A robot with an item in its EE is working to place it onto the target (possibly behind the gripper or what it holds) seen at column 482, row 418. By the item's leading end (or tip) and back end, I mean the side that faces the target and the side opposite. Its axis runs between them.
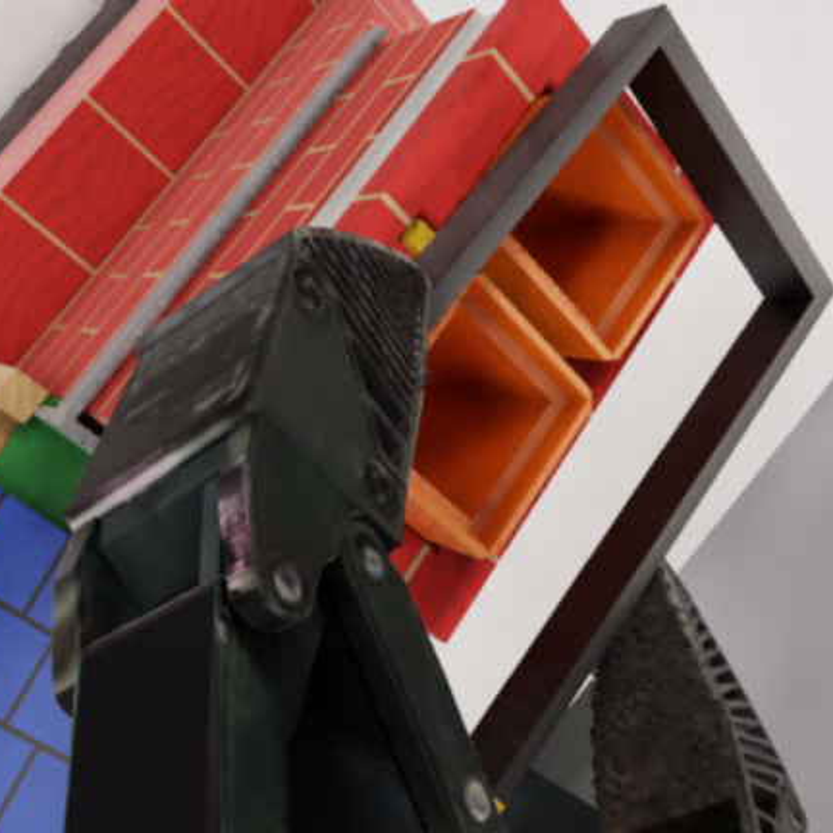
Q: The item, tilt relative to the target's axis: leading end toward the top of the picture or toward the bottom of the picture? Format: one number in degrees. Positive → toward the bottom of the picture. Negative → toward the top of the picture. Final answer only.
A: +1
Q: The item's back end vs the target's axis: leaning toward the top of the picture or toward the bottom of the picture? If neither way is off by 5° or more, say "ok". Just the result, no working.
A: ok
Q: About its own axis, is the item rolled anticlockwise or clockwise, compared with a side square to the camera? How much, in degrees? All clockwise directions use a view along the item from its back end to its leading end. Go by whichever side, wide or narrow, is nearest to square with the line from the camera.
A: 33° clockwise
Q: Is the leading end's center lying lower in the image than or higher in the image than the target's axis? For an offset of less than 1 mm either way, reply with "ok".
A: lower
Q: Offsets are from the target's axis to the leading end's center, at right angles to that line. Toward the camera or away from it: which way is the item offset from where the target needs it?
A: Away
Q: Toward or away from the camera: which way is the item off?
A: Away from the camera
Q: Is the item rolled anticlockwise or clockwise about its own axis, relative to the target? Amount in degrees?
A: 4° clockwise
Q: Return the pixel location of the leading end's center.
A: (505, 440)
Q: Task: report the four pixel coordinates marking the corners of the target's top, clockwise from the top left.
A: (472, 258), (601, 398), (491, 571), (341, 442)
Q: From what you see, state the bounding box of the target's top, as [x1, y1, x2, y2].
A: [341, 258, 601, 571]
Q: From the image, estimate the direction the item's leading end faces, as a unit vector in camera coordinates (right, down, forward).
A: [-0.57, -0.08, 0.82]
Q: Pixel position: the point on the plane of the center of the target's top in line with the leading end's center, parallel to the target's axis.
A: (497, 438)
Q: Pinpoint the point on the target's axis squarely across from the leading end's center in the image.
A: (489, 419)
